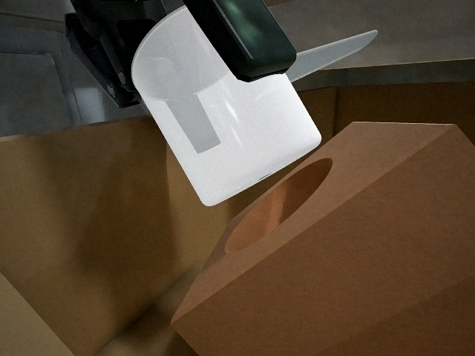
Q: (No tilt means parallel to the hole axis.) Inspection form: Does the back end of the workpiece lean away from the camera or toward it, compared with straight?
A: The back end leans 8° away from the camera.
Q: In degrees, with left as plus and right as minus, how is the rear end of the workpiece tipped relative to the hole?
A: -12°
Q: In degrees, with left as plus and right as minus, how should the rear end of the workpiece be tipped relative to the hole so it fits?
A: +12°
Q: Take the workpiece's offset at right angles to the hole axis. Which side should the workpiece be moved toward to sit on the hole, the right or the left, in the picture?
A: left
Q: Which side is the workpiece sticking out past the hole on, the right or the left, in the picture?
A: right
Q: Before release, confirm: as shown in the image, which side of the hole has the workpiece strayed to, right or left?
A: Right
